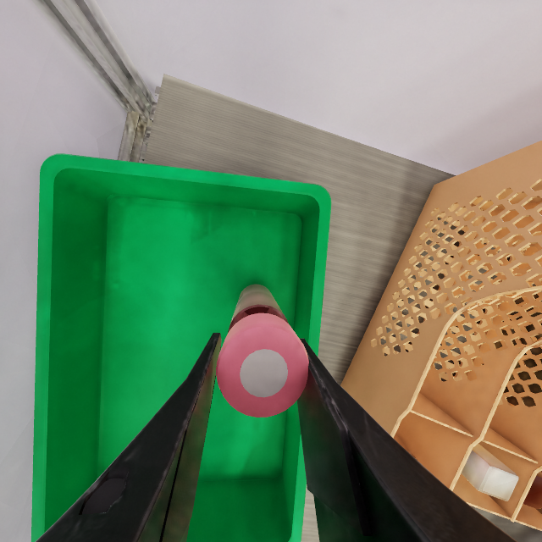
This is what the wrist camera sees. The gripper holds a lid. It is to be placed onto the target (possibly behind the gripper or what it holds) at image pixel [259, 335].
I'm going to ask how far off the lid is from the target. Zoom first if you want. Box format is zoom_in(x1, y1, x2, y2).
zoom_in(190, 270, 340, 420)
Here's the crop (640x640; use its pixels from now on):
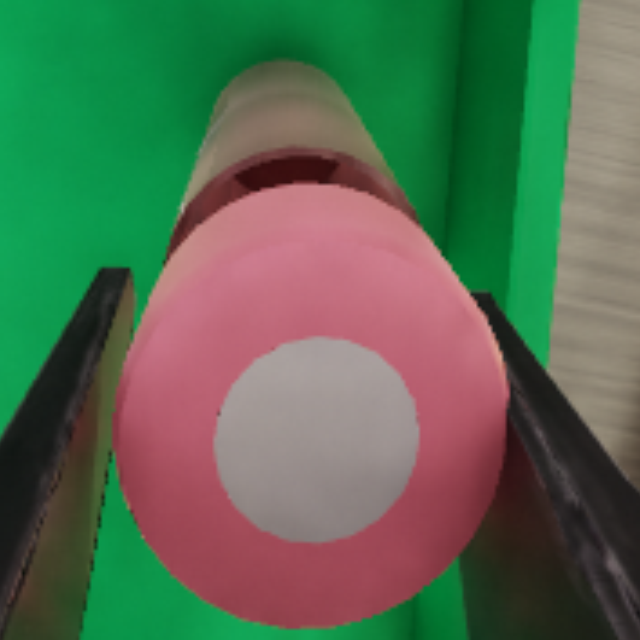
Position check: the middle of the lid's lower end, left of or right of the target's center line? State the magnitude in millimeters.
0.0 mm
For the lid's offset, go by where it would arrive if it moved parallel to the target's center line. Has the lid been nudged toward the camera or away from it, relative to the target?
Away from it
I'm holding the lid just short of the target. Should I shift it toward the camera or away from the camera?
I should shift it toward the camera.
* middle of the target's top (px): (298, 278)
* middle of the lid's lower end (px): (306, 345)
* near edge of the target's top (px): (284, 146)
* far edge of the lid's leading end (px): (324, 507)
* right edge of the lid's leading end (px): (465, 321)
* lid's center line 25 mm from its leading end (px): (317, 439)
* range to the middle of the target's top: 13.6 cm
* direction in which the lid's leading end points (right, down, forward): [-0.10, 0.01, 1.00]
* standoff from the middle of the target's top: 15.2 mm
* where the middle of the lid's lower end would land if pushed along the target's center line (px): (301, 300)
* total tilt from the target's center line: 3°
